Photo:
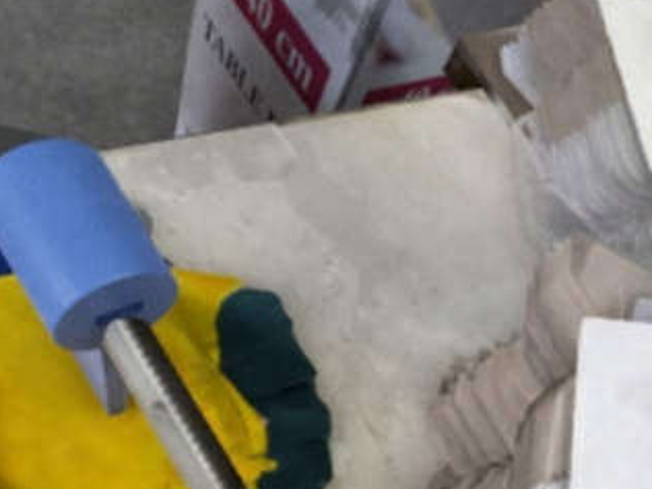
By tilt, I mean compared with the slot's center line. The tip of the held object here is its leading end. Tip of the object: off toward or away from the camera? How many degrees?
Away, 3°
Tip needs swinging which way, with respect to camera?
Toward the camera.
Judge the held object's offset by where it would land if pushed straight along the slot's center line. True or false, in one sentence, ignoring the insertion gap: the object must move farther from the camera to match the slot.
False, it must not move farther from the camera.
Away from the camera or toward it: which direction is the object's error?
Away from the camera.
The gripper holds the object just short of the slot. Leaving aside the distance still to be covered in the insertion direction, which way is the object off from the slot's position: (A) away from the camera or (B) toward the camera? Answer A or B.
A
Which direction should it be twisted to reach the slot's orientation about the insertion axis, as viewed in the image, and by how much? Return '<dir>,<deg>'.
counterclockwise,8
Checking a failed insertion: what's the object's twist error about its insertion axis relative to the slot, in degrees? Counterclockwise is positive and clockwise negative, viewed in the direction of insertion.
-8°
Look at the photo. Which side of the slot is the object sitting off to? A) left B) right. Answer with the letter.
A
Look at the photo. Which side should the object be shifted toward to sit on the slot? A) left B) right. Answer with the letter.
B
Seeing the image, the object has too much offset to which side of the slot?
The left
